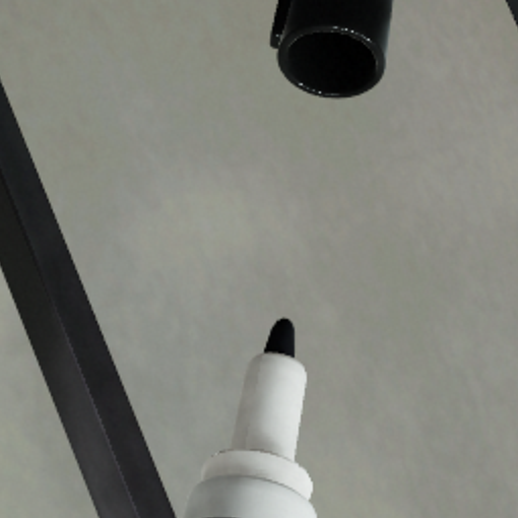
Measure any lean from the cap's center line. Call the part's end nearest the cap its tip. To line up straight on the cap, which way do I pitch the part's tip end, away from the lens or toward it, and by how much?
Toward the lens, 6.5°
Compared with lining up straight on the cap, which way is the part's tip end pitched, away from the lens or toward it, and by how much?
Away from the lens, 6.5°
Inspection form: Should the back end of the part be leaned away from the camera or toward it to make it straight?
The back end should be leaned 6.5° away from the camera.
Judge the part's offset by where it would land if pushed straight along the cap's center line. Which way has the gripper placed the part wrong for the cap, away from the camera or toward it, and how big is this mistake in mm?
Away from the camera, 8.4 mm.
